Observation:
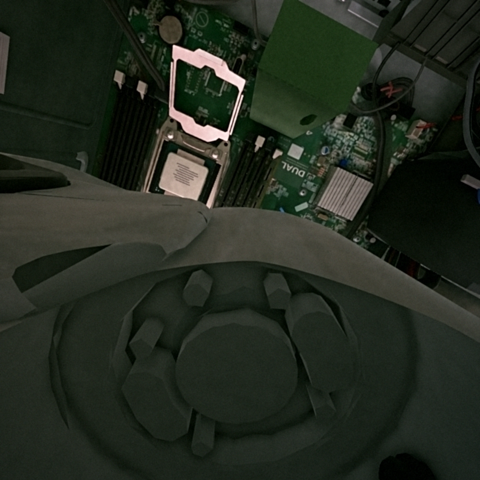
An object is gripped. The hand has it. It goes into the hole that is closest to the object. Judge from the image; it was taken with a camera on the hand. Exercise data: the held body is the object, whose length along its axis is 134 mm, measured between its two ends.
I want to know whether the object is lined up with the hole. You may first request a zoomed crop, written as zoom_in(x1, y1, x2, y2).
zoom_in(180, 90, 350, 260)
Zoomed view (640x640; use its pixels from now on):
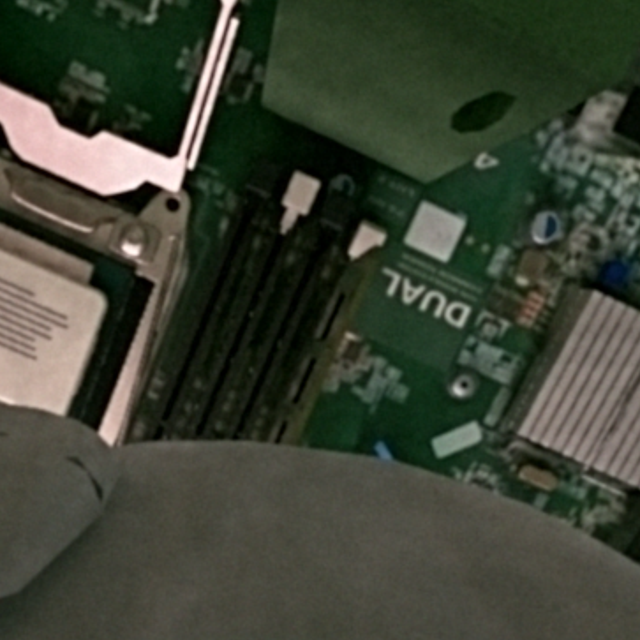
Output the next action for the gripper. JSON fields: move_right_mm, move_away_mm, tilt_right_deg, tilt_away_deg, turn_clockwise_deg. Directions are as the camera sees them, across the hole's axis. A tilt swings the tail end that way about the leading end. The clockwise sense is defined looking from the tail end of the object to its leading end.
{"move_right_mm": 8.3, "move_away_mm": -4.1, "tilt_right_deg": 0, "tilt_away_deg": 6, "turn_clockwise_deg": 0}
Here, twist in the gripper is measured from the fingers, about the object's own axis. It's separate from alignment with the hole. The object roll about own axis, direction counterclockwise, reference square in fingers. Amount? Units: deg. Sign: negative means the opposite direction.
-1
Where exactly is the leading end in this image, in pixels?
(365, 253)
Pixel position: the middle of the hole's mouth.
(479, 114)
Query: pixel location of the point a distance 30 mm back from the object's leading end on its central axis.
(299, 401)
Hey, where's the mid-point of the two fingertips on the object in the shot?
(223, 578)
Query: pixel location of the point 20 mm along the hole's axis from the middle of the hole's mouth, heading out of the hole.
(427, 225)
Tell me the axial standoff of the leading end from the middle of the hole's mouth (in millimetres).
28.3 mm
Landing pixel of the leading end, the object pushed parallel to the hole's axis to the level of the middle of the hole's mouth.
(433, 101)
